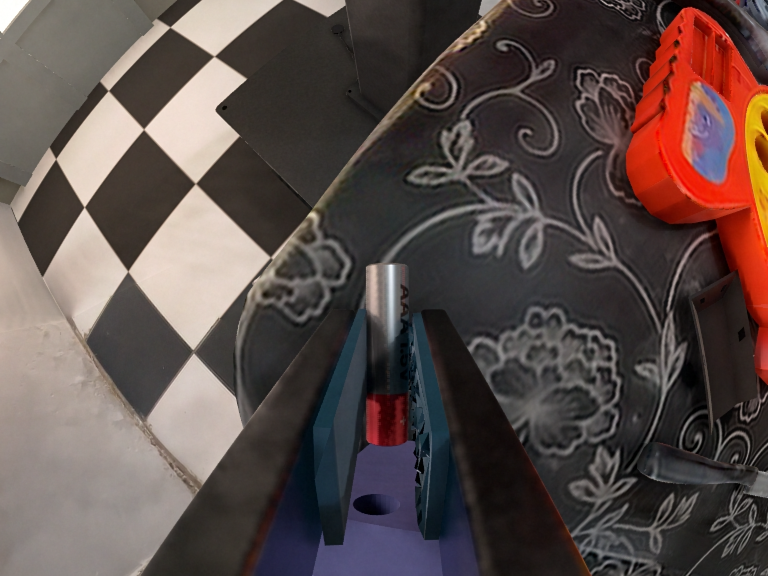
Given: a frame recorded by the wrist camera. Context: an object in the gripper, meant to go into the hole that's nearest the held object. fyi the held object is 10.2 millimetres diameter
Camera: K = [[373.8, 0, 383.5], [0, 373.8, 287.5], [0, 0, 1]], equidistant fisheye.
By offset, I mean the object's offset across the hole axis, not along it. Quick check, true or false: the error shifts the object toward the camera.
False
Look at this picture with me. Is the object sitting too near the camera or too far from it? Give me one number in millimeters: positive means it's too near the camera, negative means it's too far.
-9.0 mm
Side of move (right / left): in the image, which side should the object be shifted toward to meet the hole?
Left
